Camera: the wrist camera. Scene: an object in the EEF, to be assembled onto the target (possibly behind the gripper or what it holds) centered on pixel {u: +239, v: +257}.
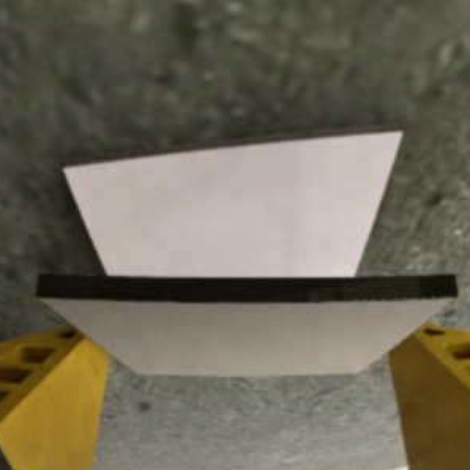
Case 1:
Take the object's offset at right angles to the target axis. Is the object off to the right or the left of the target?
It's off to the left.
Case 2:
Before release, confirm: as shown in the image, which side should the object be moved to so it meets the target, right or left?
Right
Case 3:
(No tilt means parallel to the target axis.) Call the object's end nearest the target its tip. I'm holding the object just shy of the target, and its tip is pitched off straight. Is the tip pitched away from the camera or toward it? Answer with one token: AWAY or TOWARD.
TOWARD
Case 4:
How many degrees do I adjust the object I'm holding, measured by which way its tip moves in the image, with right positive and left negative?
-9°
